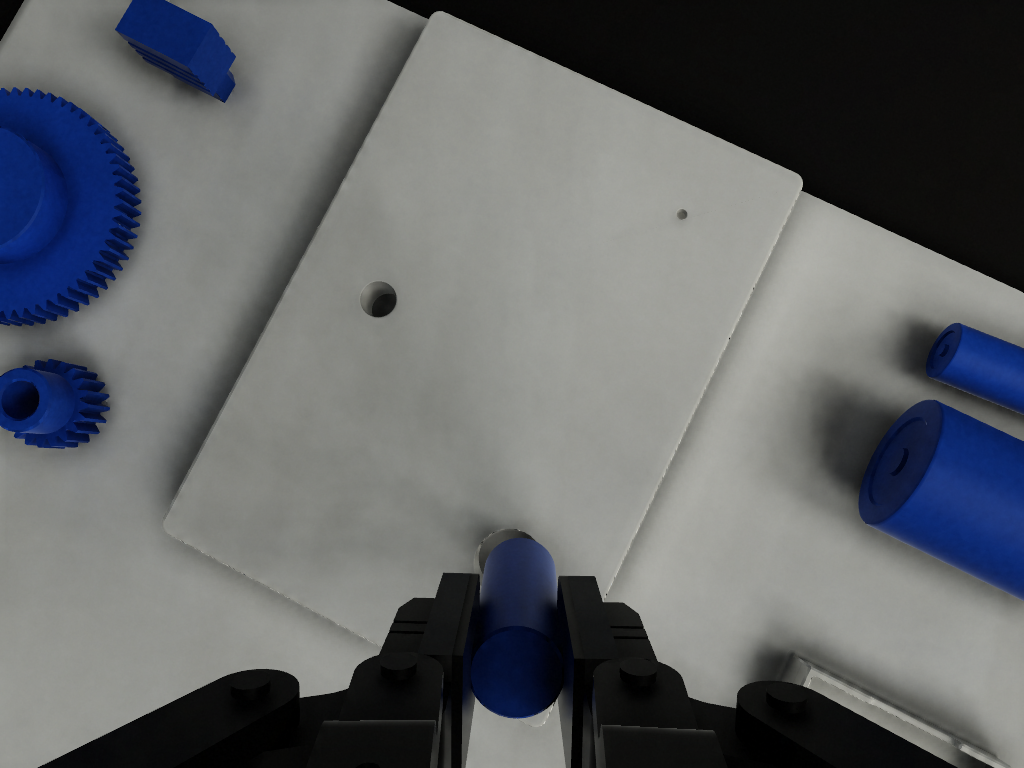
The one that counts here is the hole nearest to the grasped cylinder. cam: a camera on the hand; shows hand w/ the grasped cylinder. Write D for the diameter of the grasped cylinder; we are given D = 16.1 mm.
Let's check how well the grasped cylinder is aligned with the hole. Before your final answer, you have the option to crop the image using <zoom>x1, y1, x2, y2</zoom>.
<zoom>420, 500, 630, 710</zoom>
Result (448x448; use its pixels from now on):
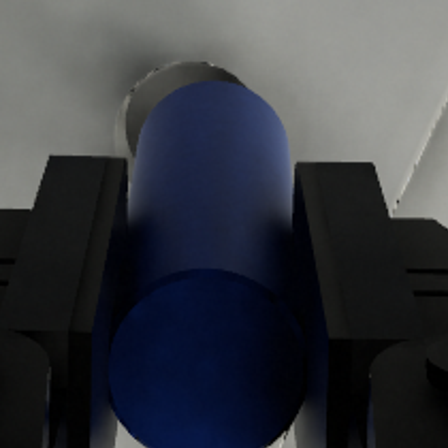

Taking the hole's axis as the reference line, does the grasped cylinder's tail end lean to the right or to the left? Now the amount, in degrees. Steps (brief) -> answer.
Leading end at (213, 153)
30 mm back along its center line: (209, 269)
If it were straight, that would be at (205, 196)
The difference has a component of 3.9 px to the right
At about 11.31 px/mm, that's 3.9 / 11.31 = 0.3 mm
Its tail end leans asin(0.3 / 30) = 1° that way, so its leading end points to the left
=> 1° right

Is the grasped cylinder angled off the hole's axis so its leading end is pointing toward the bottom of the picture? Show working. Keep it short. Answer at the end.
Leading end at (213, 153)
30 mm back along its center line: (209, 269)
If it were straight, that would be at (205, 196)
The difference has a component of 74.7 px toward the bottom of the picture
At about 11.58 px/mm, that's 74.7 / 11.58 = 6.5 mm
Its tail end leans asin(6.5 / 30) = 13° that way, so its leading end points toward the top of the picture
=> no

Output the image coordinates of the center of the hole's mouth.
(190, 137)

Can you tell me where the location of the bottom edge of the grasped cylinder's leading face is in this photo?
(213, 226)

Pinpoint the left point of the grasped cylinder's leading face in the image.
(137, 153)

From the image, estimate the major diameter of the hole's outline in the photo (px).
152

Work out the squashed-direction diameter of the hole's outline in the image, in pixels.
148

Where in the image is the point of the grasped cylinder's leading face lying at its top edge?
(212, 79)

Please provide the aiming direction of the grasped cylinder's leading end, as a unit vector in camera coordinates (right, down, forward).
[0.02, -0.11, 0.99]

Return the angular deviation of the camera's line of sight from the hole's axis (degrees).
7

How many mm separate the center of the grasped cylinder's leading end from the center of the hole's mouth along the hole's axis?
Can't tell exactly from nearly end-on: probably 0 to 19 mm. A side view would settle it.

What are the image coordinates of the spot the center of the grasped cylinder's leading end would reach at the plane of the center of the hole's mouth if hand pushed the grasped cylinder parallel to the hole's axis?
(215, 140)
